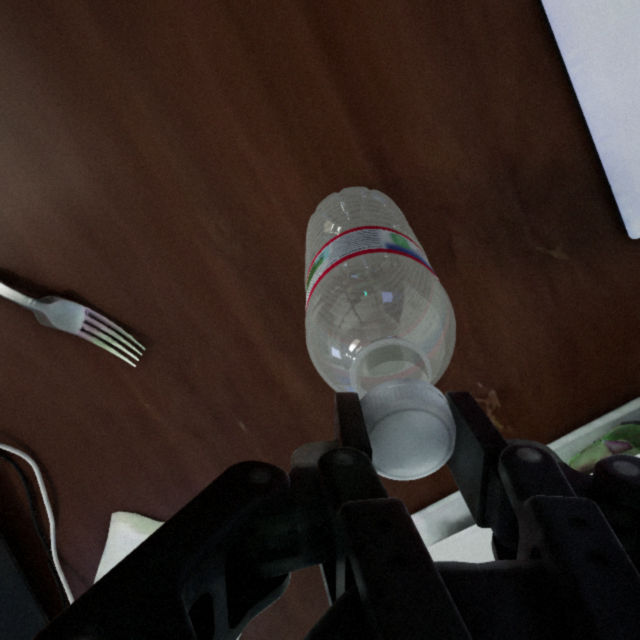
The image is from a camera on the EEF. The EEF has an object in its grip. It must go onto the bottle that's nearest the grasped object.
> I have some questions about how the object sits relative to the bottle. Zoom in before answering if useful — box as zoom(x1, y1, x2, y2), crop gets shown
zoom(260, 290, 490, 520)
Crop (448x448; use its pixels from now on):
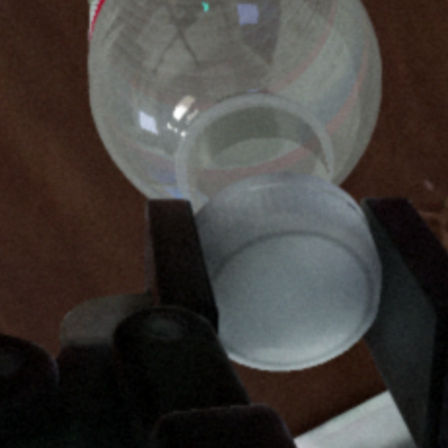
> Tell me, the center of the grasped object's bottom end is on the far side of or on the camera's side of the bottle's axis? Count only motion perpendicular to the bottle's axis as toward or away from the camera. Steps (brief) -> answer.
Leading end at (275, 251), bottle at (262, 197)
Gap along the axis ≈ 27.3 mm
Pushed straight on, it lands at (253, 159)
Its miss has a component of 39.1 px towards the camera
Scale that way ≈ 4.85 px/mm
Offset = 39.1 / 4.85 = 8.1 mm
Answer: camera's side
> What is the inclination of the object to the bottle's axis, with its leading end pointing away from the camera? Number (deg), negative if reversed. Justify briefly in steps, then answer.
If it were straight, the object would be seen about 36° from end-on
It's seen about 37° from end-on
Its tail end leans 37 - 36 = 1° away from the camera, so its leading end points towards the camera
Answer: -1
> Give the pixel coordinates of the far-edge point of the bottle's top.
(276, 253)
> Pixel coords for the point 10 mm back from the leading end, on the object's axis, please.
(286, 292)
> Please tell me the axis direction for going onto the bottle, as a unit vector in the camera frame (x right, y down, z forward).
[-0.01, -0.42, 0.91]
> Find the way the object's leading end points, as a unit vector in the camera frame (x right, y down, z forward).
[-0.03, -0.44, 0.90]
